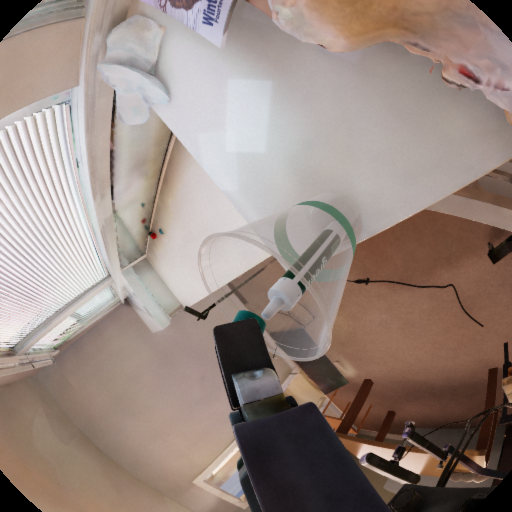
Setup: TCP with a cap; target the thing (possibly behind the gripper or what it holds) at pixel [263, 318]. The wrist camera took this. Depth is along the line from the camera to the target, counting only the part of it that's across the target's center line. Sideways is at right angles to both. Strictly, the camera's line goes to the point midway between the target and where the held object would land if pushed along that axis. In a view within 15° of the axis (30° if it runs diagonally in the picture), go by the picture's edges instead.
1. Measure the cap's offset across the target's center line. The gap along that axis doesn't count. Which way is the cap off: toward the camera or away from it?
Toward the camera, 5 mm.

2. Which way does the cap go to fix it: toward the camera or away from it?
Away from the camera, 5 mm.

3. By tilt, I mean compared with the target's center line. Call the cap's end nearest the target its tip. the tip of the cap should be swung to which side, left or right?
right

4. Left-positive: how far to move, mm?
-5 mm

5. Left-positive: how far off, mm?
5 mm

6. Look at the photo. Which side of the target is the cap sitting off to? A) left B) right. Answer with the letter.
A
